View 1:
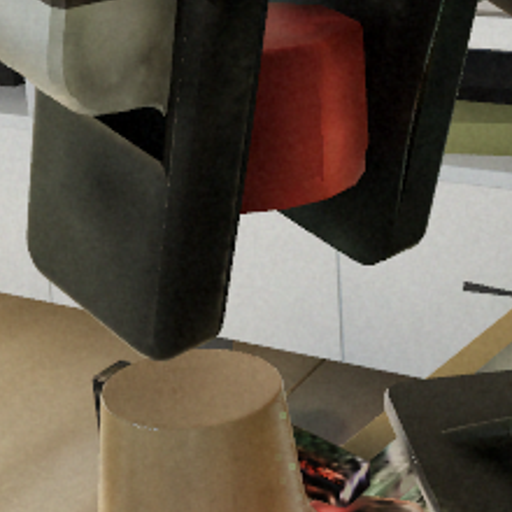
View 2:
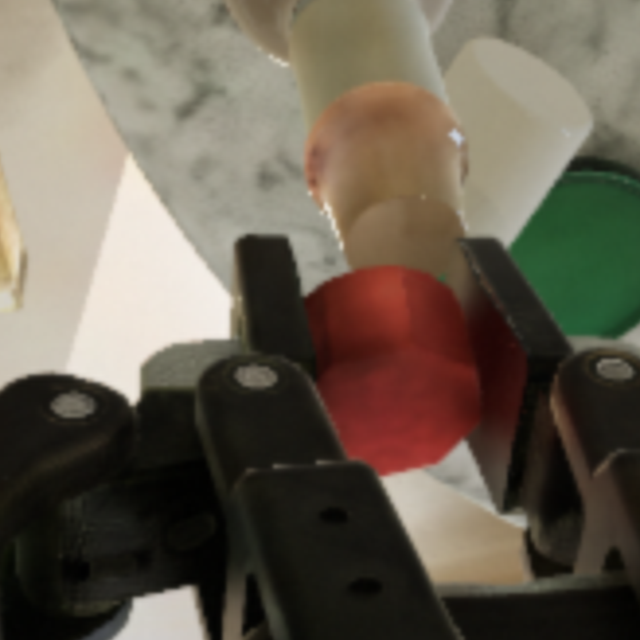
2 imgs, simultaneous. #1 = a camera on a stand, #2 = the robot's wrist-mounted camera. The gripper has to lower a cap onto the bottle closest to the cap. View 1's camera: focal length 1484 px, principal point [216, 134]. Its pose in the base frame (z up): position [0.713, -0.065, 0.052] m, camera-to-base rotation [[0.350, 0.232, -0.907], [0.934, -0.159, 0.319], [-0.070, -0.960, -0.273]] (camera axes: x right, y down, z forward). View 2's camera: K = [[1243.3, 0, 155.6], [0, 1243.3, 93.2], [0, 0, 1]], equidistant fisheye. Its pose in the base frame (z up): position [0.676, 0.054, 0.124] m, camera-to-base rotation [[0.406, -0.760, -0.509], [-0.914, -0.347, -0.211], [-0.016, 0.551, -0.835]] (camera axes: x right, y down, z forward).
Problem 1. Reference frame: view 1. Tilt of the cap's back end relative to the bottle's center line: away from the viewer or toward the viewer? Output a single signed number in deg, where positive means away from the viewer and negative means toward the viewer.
0
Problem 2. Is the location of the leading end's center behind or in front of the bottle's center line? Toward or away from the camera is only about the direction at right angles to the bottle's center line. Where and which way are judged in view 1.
behind
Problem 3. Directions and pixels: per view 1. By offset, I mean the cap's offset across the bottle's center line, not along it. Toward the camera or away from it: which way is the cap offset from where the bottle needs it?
Away
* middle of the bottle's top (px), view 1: [191, 385]
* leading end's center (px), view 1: [240, 173]
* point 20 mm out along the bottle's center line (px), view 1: [175, 194]
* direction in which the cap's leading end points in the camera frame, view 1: [0.07, 0.96, 0.28]
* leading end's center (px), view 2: [374, 335]
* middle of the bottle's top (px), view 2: [405, 243]
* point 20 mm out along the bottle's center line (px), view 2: [426, 340]
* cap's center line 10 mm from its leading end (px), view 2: [383, 390]
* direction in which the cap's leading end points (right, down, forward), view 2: [0.01, -0.55, 0.84]
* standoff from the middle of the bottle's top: 20 mm
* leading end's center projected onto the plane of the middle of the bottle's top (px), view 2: [357, 235]
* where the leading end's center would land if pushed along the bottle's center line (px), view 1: [253, 364]
